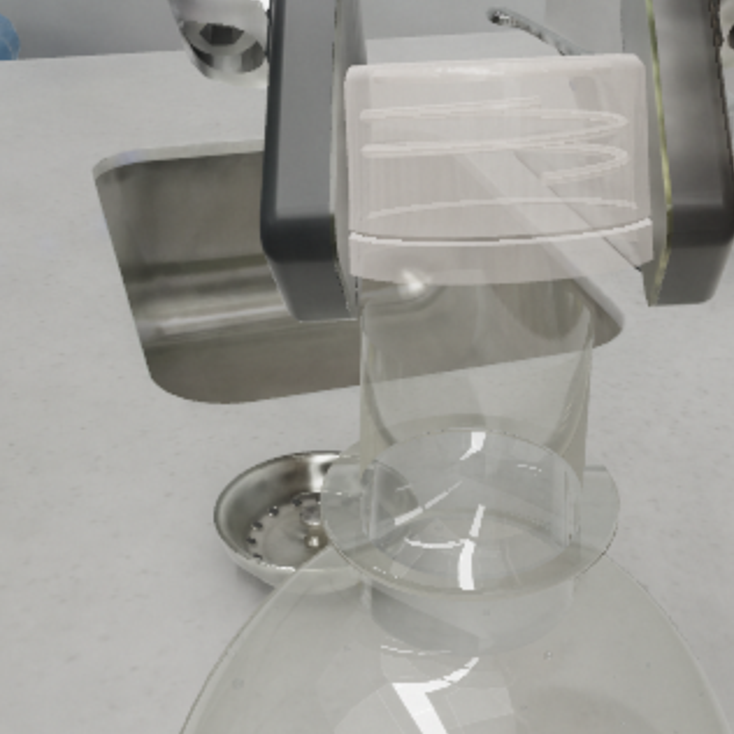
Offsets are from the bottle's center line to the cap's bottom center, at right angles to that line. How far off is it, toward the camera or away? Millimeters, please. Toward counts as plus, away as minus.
-0.7 mm
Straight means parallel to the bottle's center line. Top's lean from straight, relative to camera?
16° away from the camera.
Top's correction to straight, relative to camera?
16° toward the camera.
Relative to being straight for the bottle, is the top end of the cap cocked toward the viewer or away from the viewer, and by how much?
Away from the viewer, 16°
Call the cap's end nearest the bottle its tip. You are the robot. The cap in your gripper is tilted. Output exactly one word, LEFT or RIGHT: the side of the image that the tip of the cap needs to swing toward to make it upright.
LEFT
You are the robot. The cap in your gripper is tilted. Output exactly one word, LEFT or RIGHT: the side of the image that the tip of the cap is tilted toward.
RIGHT
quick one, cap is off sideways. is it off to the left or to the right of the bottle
to the right
